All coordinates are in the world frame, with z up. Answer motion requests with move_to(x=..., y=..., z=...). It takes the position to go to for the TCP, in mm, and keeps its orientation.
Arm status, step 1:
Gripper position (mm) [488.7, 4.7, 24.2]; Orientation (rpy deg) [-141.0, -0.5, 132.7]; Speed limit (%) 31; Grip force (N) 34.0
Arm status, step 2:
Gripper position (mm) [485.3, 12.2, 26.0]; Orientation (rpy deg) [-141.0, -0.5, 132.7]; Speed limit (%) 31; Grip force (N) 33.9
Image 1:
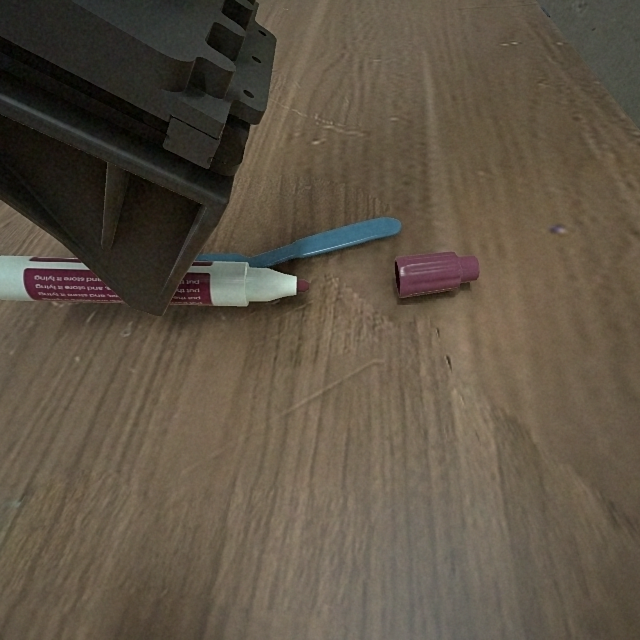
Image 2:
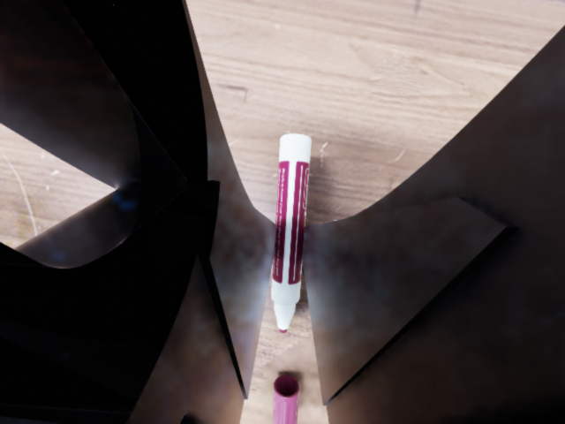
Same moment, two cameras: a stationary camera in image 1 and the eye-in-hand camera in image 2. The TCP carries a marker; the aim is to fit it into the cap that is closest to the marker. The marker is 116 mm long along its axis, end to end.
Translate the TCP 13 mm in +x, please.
move_to(x=498.3, y=12.2, z=26.0)
